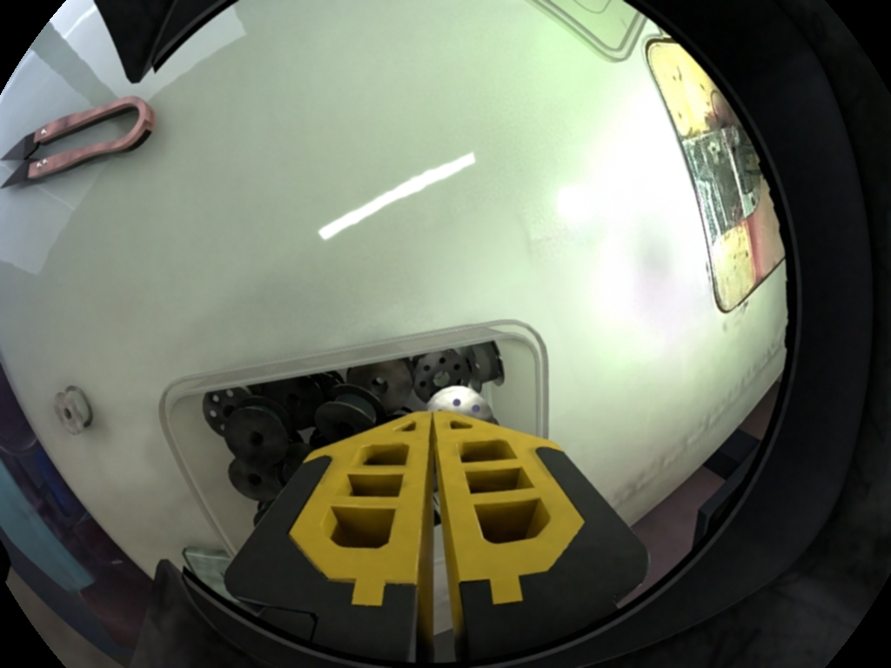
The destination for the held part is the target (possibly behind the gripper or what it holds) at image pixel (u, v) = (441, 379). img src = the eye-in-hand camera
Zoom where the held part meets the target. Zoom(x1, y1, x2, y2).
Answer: zoom(360, 340, 510, 490)
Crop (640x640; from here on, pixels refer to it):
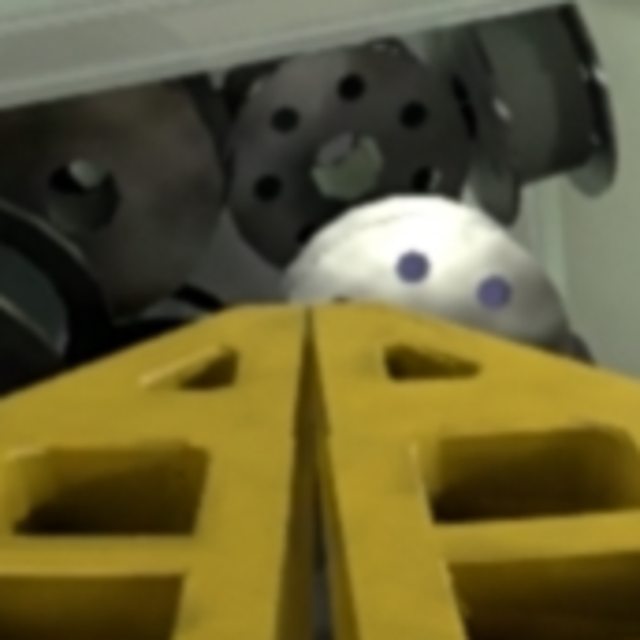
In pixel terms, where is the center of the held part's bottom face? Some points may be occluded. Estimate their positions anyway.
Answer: (412, 333)
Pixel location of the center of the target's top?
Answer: (348, 167)
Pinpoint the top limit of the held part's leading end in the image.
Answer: (410, 195)
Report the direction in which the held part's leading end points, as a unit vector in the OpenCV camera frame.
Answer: [-0.07, 0.00, 1.00]
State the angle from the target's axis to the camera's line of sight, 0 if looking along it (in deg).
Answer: 25
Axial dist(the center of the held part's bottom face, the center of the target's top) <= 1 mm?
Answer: No
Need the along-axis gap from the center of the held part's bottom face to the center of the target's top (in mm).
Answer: 14.7
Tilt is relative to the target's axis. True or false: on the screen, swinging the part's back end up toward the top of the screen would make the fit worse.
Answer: True
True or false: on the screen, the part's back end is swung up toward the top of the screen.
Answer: True
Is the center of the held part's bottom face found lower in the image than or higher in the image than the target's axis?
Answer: Lower
